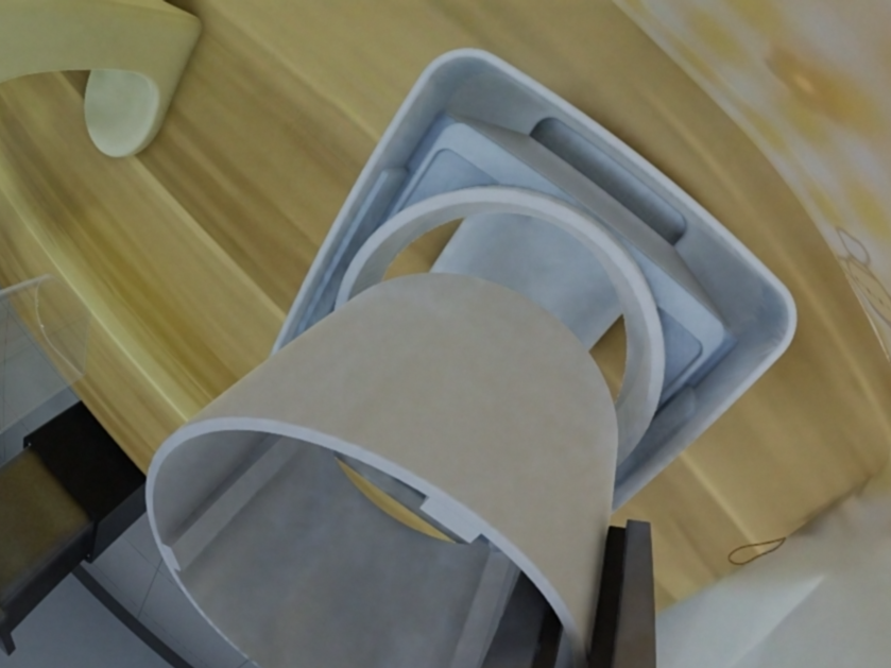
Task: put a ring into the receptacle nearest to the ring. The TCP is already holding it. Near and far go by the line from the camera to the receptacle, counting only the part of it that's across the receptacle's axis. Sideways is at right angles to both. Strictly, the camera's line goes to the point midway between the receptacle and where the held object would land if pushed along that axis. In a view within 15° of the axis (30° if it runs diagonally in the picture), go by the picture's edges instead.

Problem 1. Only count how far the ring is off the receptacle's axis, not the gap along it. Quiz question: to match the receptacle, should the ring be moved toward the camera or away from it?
Toward it

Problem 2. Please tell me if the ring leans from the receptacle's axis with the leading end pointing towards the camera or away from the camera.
towards
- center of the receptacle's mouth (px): (495, 357)
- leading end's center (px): (451, 432)
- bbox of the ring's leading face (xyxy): [309, 272, 616, 551]
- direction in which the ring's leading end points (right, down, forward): [0.27, -0.49, 0.82]
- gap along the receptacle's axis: 5.2 mm
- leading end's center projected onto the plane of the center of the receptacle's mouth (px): (456, 423)
